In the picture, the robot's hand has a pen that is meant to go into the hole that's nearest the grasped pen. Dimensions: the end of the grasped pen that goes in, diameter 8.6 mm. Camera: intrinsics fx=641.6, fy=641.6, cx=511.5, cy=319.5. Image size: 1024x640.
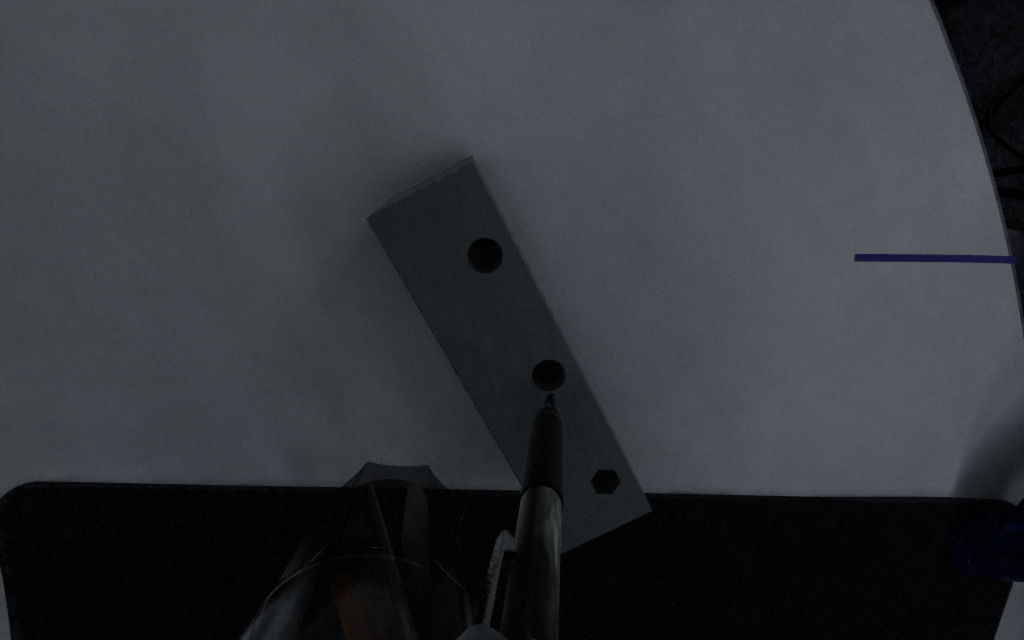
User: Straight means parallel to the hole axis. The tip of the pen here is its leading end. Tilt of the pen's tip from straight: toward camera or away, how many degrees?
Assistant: Away, 8°
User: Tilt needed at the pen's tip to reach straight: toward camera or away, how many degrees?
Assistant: Toward, 8°
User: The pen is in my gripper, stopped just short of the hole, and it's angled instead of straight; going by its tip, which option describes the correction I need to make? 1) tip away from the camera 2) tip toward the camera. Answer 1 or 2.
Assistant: 2
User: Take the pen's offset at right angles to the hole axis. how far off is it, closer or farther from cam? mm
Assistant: farther, 4.9 mm
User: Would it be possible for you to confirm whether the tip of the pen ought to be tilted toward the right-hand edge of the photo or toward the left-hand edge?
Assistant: It ought to be tilted toward the left-hand edge.
